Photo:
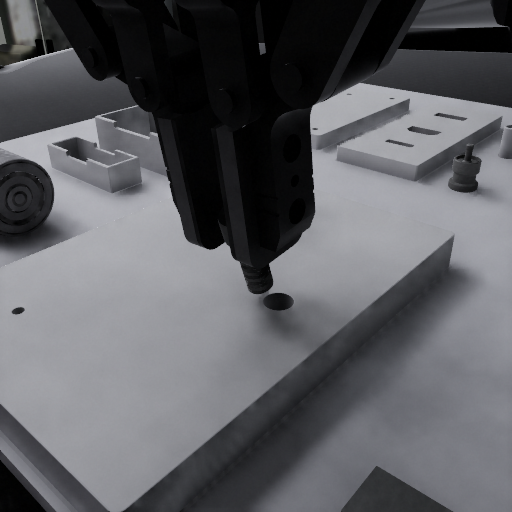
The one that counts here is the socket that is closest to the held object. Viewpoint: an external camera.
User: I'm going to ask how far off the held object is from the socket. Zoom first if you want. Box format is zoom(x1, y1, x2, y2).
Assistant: zoom(200, 260, 310, 370)
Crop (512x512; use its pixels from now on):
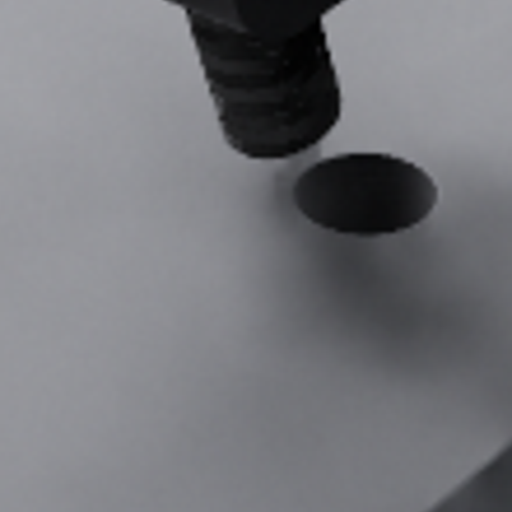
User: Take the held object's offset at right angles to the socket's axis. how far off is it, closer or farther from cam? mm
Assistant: farther, 2.6 mm
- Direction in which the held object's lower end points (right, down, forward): [0.20, 0.73, 0.66]
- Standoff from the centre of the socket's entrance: 4.0 mm
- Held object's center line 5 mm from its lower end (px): x=266, y=62
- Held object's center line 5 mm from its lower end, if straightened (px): x=282, y=50
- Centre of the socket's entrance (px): x=366, y=191
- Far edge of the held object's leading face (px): x=281, y=74
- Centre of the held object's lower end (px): x=282, y=117
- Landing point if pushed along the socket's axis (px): x=283, y=169
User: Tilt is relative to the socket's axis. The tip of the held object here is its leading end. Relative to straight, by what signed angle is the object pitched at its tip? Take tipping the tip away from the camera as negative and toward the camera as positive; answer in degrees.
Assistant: -12°
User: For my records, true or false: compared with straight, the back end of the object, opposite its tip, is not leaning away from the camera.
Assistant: True
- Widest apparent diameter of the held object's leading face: 124 px
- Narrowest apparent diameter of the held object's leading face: 86 px
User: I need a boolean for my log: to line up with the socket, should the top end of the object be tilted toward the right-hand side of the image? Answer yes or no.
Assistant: yes
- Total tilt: 16 deg
